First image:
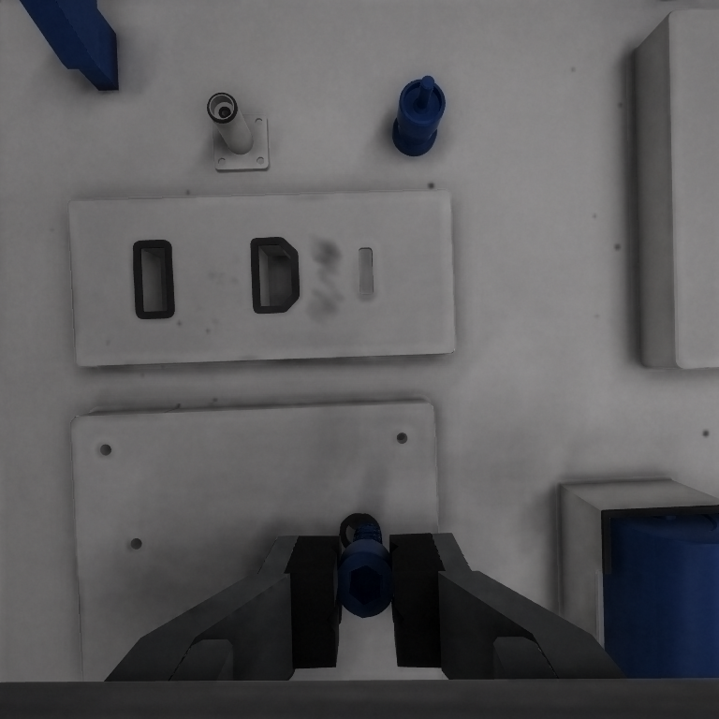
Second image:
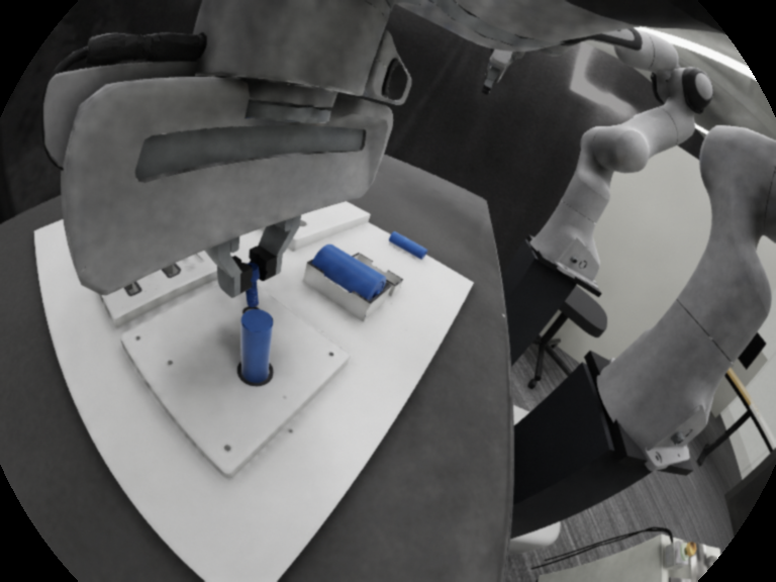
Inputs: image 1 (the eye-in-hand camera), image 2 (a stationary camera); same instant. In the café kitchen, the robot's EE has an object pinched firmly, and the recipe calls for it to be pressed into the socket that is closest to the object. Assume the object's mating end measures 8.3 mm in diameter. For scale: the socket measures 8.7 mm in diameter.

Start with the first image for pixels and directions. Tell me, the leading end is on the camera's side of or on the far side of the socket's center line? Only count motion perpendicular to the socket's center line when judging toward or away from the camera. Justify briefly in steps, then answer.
The first image: leading end at (367, 537), socket at (360, 533)
The second image: leading end at (252, 303), socket at (251, 312)
Let g be the gap along the axis, d the offset away from the first image's camera, and s the offset to the right in the first image
s ≈ 2.2 mm
In the first image it looks 1.1 mm out along the axis: 0.47 g + 0.88 d - 0.02 s = 1.1
In the second image it looks 5.8 mm out along the axis: 0.73 g - 0.49 d + 0.48 s = 5.8
Solving: g = 5.4 mm, d = -1.6 mm
Final answer: camera's side

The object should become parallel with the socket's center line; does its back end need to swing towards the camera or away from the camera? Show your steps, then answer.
Leading end at (367, 537)
20 mm back along its center line: (366, 566)
If it were straight, that would be at (371, 583)
The difference has a component of 16.3 px towards the camera
At about 4.22 px/mm, that's 16.3 / 4.22 = 3.9 mm
Its back end leans asin(3.9 / 20) = 11° that way, so its leading end points away from the camera
Final answer: away

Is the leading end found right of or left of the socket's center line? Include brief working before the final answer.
Leading end at (367, 537), socket at (360, 533)
Gap along the axis ≈ 5.4 mm
Pushed straight in, it lands at (367, 527)
Its miss has a component of 7.2 px right
Scale that way ≈ 3.24 px/mm
Offset = 7.2 / 3.24 = 2.2 mm
Final answer: right

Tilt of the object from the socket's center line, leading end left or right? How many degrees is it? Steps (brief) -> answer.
Leading end at (367, 537)
20 mm back along its center line: (366, 566)
If it were straight, that would be at (371, 583)
The difference has a component of 4.2 px left
At about 4.27 px/mm, that's 4.2 / 4.27 = 1.0 mm
Its back end leans asin(1.0 / 20) = 3° that way, so its leading end points right
Final answer: right, 3°
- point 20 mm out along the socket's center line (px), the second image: (253, 289)
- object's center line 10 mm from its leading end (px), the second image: (251, 291)
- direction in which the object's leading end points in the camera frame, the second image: [-0.15, 0.83, 0.53]
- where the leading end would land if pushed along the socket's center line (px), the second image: (252, 309)

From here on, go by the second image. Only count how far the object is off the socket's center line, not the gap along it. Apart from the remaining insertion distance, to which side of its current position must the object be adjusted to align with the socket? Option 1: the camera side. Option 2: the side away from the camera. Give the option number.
1

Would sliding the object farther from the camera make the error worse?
Yes
